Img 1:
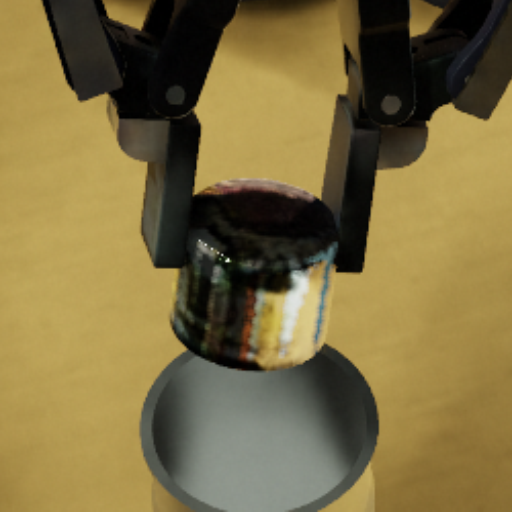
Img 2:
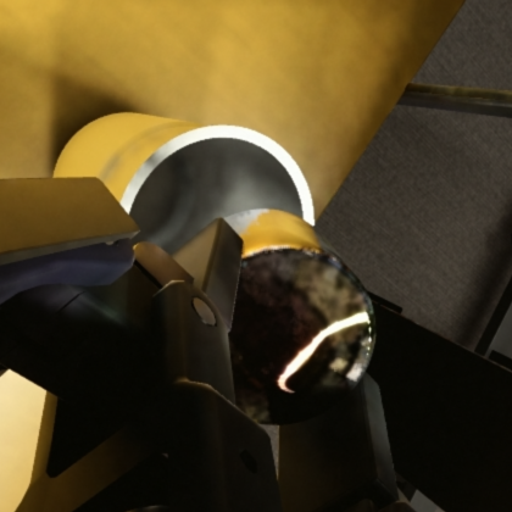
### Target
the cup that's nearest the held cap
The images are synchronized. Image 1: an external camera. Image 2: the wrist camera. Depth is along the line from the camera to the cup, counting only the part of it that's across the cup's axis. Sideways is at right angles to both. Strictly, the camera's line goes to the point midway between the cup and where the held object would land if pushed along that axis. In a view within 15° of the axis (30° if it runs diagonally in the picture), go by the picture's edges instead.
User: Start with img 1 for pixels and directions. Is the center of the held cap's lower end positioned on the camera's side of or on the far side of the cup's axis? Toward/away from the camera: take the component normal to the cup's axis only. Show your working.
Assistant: Img 1: leading end at (247, 325), cup at (259, 426)
Img 2: leading end at (260, 288), cup at (218, 235)
Let g be the gap along the axis, d the offset away from img 1's camera, and s the offset to the right in img 1
s ≈ -1.3 mm
In img 1 it looks 24.0 mm out along the axis: 0.58 g + 0.82 d = 24.0
In img 2 it looks 13.9 mm out along the axis: 0.46 g - 0.35 d - 0.82 s = 13.9
Solving: g = 32.6 mm, d = 6.2 mm
So: Far side
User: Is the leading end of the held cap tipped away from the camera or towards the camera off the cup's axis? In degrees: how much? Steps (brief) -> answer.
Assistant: If it were straight, the held cap would be seen about 37° from end-on
It's seen about 55° from end-on
Its tail end leans 55 - 37 = 18° away from the camera, so its leading end points towards the camera
So: 18° towards
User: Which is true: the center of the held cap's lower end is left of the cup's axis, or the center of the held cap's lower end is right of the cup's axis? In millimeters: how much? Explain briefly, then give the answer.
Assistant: Leading end at (247, 325), cup at (259, 426)
Gap along the axis ≈ 32.7 mm
Pushed straight in, it lands at (252, 405)
Its miss has a component of 5.3 px left
Scale that way ≈ 4.14 px/mm
Offset = 5.3 / 4.14 = 1.3 mm
So: 1.3 mm left
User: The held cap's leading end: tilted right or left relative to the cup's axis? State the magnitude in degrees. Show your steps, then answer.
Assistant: Leading end at (247, 325)
30 mm back along its center line: (260, 220)
If it were straight, that would be at (242, 247)
The difference has a component of 19.7 px right
At about 4.32 px/mm, that's 19.7 / 4.32 = 4.6 mm
Its tail end leans asin(4.6 / 30) = 9° that way, so its leading end points left
So: 9° left
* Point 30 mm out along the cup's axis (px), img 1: (254, 353)
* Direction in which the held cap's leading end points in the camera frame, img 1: [-0.11, 0.85, 0.52]
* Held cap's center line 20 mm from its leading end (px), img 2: (273, 323)
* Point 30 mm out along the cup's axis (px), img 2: (271, 262)
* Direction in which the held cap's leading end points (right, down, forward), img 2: [-0.12, -0.32, 0.94]
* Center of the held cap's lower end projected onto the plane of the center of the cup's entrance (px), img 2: (203, 254)
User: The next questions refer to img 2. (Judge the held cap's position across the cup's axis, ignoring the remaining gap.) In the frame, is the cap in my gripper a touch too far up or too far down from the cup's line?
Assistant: down
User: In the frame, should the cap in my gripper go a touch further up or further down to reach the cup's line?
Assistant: up
